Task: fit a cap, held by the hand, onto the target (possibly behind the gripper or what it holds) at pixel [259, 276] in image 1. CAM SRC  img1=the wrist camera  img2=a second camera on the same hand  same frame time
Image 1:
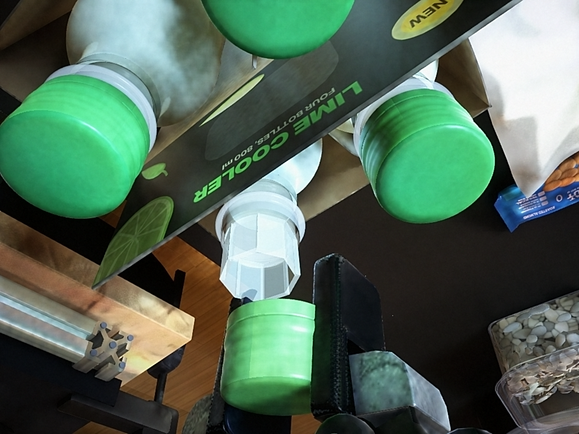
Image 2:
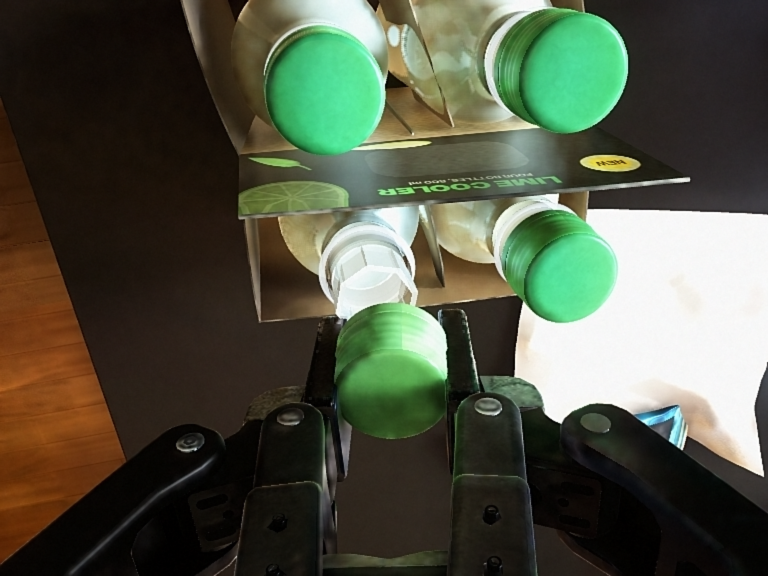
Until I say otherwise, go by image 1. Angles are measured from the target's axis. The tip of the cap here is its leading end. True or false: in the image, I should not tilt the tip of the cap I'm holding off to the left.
False
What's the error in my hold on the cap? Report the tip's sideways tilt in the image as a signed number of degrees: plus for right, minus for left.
4°
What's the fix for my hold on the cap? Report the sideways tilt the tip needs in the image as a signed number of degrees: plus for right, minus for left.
-4°
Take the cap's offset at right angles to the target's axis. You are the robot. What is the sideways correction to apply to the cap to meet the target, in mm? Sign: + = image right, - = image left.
-5 mm
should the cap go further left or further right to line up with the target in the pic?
further left
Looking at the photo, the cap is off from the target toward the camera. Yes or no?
No
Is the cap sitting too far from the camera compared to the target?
Yes
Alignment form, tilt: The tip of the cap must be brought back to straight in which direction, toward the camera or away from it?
The tip must be brought back 10° away from the camera.
